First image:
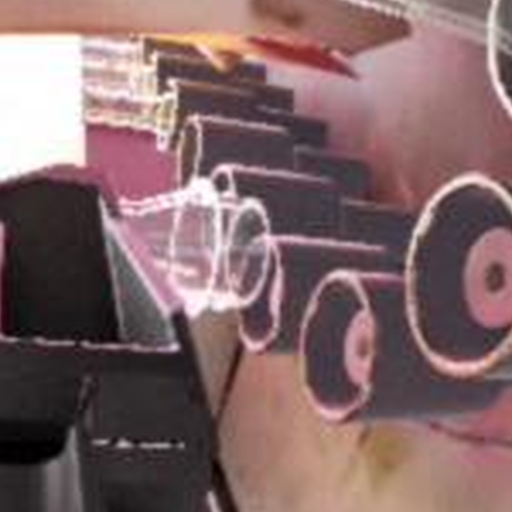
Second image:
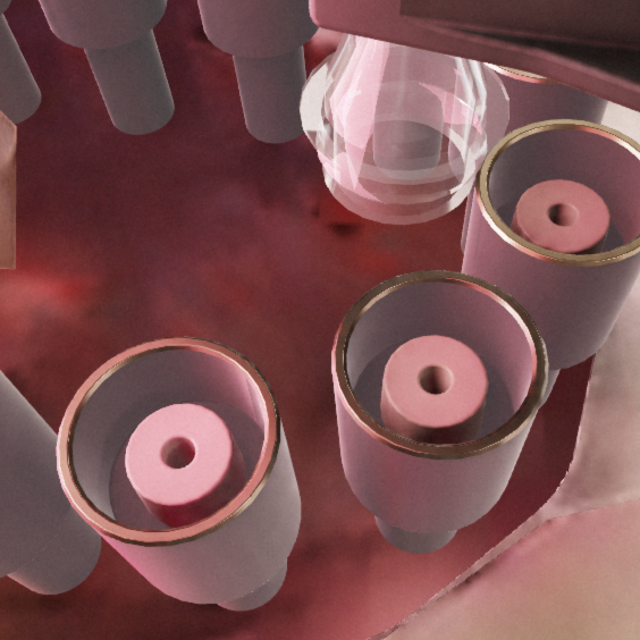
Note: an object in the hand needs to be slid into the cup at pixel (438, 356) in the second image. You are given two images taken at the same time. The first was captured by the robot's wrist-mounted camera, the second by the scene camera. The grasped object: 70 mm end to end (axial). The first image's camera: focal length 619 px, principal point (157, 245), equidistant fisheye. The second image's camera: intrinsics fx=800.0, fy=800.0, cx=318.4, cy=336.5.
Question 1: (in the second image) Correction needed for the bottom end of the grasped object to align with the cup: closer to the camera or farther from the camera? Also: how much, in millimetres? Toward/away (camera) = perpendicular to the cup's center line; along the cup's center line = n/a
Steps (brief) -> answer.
The second image: leading end at (398, 166), cup at (438, 356)
The first image: leading end at (245, 253), cup at (333, 347)
Let g be the gap along the axis, d the offset away from the second image's camera, and s the offset to the right in the second image
s ≈ -9.4 mm
In the second image it looks 30.2 mm out along the axis: 0.48 g + 0.87 d + 0.06 s = 30.2
In the first image it looks 20.8 mm out along the axis: 0.87 g - 0.33 d - 0.35 s = 20.8
Solving: g = 27.7 mm, d = 20.1 mm
Answer: Closer, 20.1 mm

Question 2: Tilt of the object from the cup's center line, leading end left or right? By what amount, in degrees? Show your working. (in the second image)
Leading end at (398, 166)
20 mm back along its center line: (407, 67)
If it were straight, that would be at (402, 70)
The difference has a component of 4.6 px right
At about 6.99 px/mm, that's 4.6 / 6.99 = 0.7 mm
Its rear end leans asin(0.7 / 20) = 2° that way, so its leading end points left
Answer: Left, 2°

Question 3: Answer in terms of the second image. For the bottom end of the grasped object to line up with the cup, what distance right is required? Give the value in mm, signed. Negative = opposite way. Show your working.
Leading end at (398, 166), cup at (438, 356)
Gap along the axis ≈ 27.6 mm
Pushed straight in, it lands at (395, 263)
Its miss has a component of 50.5 px left
Scale that way ≈ 5.36 px/mm
Offset = 50.5 / 5.36 = 9.4 mm
Answer: 9.4

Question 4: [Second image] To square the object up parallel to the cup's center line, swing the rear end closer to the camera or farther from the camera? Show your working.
Leading end at (398, 166)
20 mm back along its center line: (407, 67)
If it were straight, that would be at (402, 70)
The difference has a component of 3.6 px farther from the camera
At about 4.89 px/mm, that's 3.6 / 4.89 = 0.7 mm
Its rear end leans asin(0.7 / 20) = 2° that way, so its leading end points closer to the camera
Answer: Closer

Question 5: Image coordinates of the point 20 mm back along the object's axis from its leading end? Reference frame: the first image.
(162, 244)

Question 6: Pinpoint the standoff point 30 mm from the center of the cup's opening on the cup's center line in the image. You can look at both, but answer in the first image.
(222, 343)

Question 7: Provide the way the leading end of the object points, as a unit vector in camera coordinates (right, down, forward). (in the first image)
[0.96, 0.10, 0.26]

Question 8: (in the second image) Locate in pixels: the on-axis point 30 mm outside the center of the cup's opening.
(452, 260)

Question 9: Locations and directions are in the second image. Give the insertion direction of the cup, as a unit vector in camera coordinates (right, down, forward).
[0.06, 0.50, 0.86]

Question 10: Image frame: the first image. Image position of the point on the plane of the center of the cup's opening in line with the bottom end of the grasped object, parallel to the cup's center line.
(349, 262)

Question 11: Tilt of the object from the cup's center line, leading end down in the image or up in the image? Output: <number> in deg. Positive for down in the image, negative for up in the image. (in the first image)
0

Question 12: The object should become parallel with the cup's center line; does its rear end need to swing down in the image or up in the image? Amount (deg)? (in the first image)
0°

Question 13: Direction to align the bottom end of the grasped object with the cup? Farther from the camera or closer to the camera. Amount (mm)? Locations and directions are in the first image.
Farther, 5.3 mm
